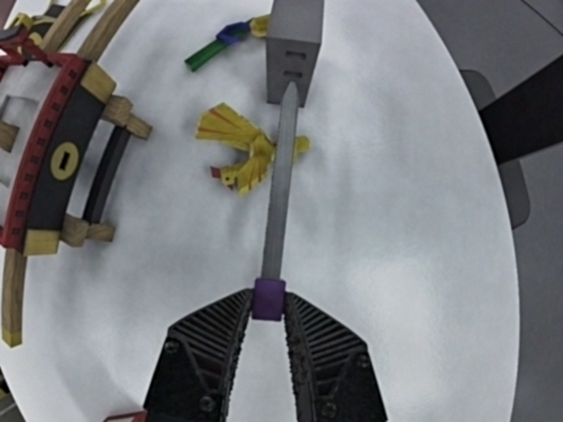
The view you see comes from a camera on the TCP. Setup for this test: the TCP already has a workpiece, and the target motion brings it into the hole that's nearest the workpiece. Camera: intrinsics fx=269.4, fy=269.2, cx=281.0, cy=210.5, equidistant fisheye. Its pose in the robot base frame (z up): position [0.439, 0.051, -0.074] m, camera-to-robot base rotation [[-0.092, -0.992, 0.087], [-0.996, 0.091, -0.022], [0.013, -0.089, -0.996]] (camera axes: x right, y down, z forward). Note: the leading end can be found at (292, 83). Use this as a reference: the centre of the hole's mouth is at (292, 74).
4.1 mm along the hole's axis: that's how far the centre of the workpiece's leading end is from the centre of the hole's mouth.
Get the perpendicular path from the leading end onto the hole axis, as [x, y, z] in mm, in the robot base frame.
[0.0, 0.2, 3.9]
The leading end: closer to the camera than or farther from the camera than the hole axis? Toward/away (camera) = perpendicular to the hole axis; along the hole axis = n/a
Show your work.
Leading end at (292, 83), hole at (292, 74)
Gap along the axis ≈ 4.1 mm
Pushed straight in, it lands at (292, 77)
Its miss has a component of 3.5 px farther from the camera
Scale that way ≈ 0.88 px/mm
Offset = 3.5 / 0.88 = 4.0 mm
Answer: Farther
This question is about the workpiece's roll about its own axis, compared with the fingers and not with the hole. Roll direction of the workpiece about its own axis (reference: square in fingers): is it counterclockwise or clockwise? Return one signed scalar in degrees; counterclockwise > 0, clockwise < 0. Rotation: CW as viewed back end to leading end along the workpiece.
-3
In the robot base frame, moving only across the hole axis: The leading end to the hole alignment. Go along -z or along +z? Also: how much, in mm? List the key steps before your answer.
Move right ≈ -0.3 mm, along [-0.21, -0.98, -0.02]
Move farther from the camera ≈ -3.9 mm, along [0.00, 0.02, -1.00]
z: -0.3 × -0.02 + -3.9 × -1.0 = 3.9 mm
Answer: 3.9 mm +z
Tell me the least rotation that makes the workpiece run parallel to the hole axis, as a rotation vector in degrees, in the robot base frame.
[-1, -2, 0]
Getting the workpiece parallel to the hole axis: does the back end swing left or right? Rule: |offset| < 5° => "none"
none
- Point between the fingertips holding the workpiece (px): (268, 297)
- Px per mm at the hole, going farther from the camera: 0.9
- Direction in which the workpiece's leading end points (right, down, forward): [0.11, -0.98, 0.13]
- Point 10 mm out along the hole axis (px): (291, 87)
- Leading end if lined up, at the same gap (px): (292, 79)
